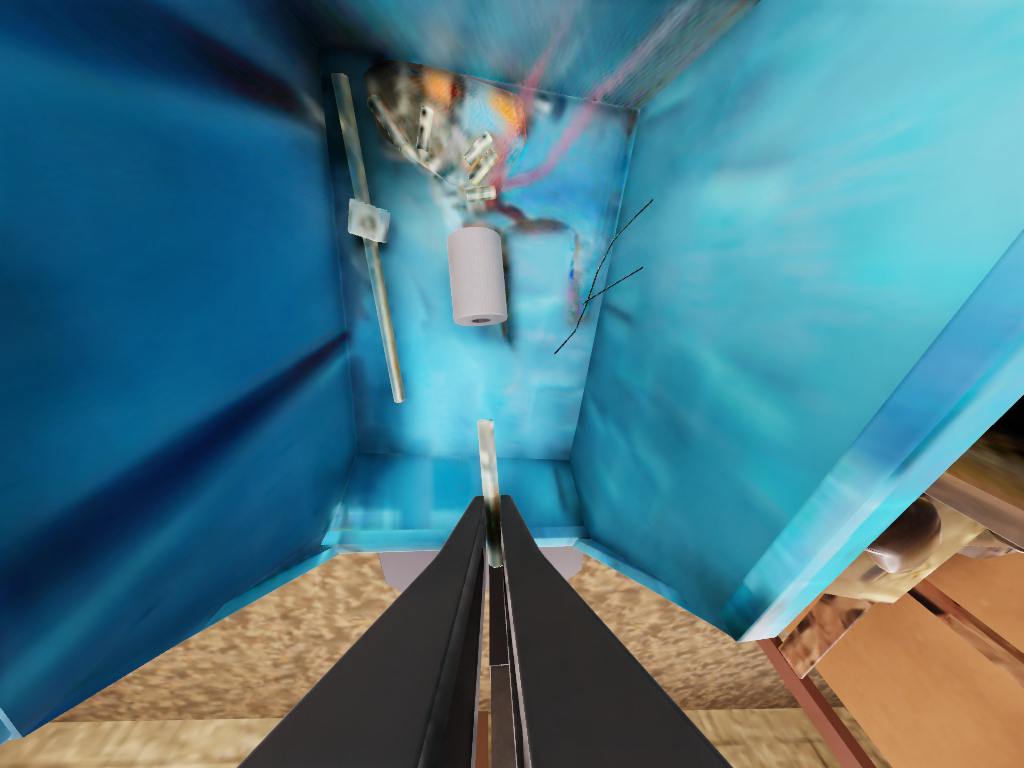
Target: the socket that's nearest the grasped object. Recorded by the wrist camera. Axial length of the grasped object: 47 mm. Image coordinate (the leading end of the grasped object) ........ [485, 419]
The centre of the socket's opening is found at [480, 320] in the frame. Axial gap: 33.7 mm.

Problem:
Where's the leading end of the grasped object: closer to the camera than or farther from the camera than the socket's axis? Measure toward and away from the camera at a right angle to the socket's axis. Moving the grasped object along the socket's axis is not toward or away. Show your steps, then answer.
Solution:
Leading end at [485, 419], socket at [480, 320]
Gap along the axis ≈ 33.7 mm
Pushed straight in, it lands at [476, 316]
Its miss has a component of 4.1 px closer to the camera
Scale that way ≈ 0.65 px/mm
Offset = 4.1 / 0.65 = 6.3 mm
=> Closer
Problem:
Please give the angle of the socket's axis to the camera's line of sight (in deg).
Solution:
78
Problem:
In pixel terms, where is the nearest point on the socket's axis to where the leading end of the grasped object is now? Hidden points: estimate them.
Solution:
[489, 417]
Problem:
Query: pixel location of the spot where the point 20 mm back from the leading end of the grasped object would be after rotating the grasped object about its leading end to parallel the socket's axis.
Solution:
[490, 480]
